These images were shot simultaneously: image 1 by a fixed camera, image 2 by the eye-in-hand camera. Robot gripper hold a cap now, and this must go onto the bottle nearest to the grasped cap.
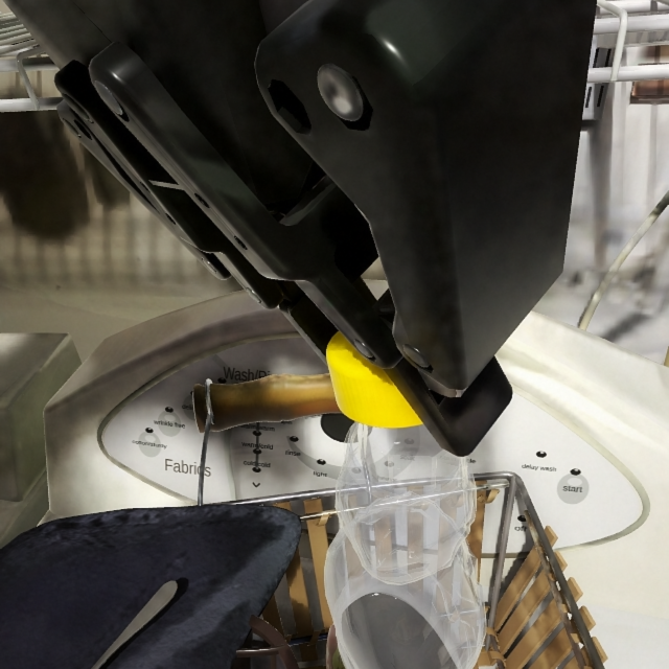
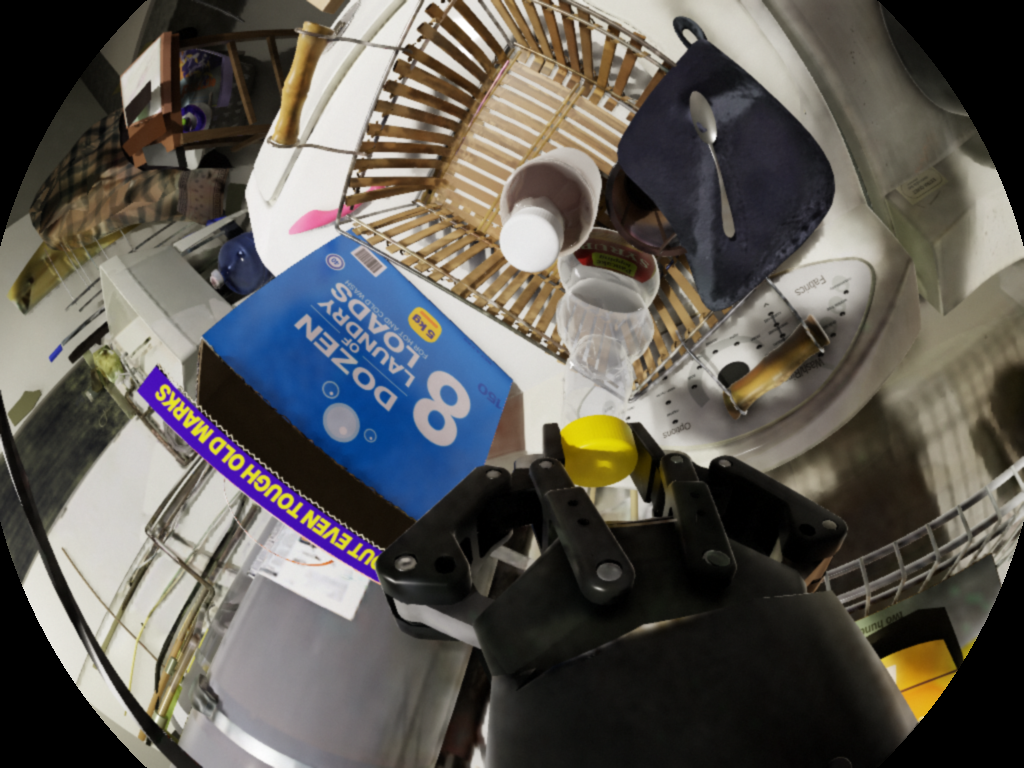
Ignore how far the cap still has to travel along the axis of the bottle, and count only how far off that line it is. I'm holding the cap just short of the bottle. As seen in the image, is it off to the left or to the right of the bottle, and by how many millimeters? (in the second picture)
To the right, 3 mm
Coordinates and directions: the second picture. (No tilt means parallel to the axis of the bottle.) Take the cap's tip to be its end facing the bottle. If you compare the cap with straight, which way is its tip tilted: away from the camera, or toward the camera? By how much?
Toward the camera, 2 degrees
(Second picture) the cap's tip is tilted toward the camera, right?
yes
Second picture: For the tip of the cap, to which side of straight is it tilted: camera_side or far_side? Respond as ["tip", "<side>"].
["tip", "camera_side"]
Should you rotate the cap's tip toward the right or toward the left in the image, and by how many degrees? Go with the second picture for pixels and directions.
Toward the right, 13°
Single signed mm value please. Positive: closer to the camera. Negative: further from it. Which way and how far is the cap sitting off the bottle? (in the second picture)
1
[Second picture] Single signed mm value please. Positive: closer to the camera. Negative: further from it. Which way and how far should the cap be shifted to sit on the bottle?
-1
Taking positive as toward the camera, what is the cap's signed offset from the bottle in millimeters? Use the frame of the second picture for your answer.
+1 mm
